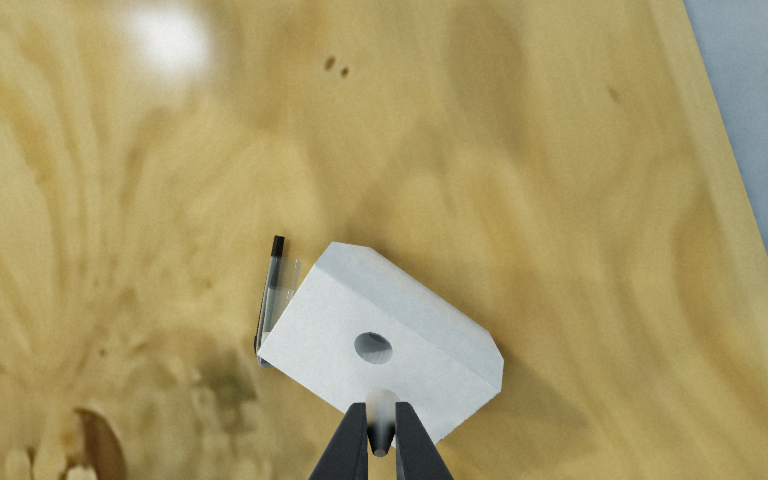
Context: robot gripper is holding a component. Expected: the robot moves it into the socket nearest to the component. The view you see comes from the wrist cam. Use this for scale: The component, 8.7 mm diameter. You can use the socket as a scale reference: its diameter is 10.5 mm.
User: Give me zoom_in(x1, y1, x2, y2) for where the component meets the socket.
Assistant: zoom_in(280, 300, 460, 480)
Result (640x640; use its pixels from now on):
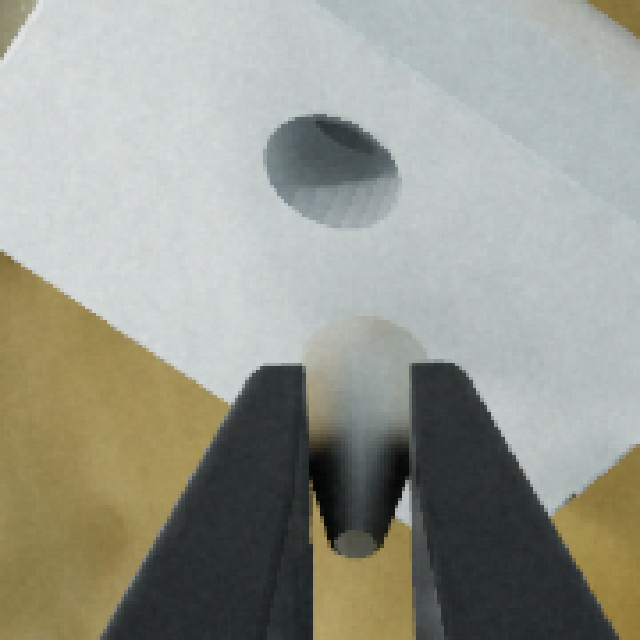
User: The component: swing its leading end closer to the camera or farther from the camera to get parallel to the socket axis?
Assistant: Closer
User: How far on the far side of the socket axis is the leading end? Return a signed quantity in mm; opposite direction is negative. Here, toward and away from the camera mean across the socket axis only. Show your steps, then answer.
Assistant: Leading end at [364, 367], socket at [331, 173]
Gap along the axis ≈ 13.1 mm
Pushed straight in, it lands at [414, 235]
Its miss has a component of 23.5 px farther from the camera
Scale that way ≈ 9.96 px/mm
Offset = 23.5 / 9.96 = 2.4 mm
Final answer: +2.4
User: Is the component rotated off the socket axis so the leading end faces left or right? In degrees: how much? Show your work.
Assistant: Leading end at [364, 367]
10 mm back along its center line: [358, 485]
If it were straight, that would be at [318, 488]
The difference has a component of 35.1 px right
At about 16.35 px/mm, that's 35.1 / 16.35 = 2.1 mm
Its tail end leans asin(2.1 / 10) = 12° that way, so its leading end points left
Final answer: 12° left
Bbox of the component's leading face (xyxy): [298, 316, 429, 417]
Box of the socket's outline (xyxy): [264, 115, 401, 229]
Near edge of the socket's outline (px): [351, 122]
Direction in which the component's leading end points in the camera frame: [0.03, -0.41, 0.91]
